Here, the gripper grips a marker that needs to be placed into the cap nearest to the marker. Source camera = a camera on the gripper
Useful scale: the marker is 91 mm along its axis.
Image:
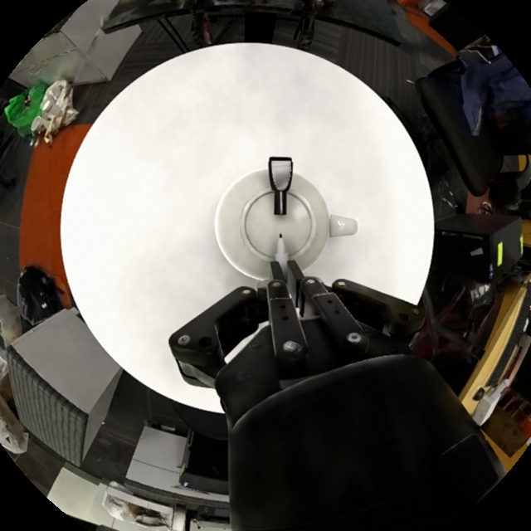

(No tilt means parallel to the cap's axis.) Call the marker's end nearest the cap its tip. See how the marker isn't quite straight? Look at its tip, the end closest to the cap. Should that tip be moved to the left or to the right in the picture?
Right
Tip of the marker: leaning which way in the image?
Left
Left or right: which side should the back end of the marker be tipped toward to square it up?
Left
